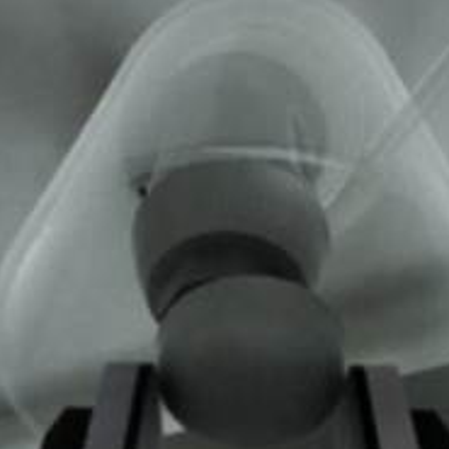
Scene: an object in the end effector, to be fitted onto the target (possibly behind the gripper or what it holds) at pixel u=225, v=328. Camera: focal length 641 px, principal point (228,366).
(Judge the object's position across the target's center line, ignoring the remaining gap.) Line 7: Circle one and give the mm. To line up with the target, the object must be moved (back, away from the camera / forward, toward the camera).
Back, away from the camera, 5 mm
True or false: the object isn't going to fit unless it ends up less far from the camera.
False
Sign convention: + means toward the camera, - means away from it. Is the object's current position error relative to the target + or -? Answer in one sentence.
The error is +.
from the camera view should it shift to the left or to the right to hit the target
to the left
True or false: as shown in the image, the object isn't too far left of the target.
True
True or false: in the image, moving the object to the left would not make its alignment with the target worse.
True
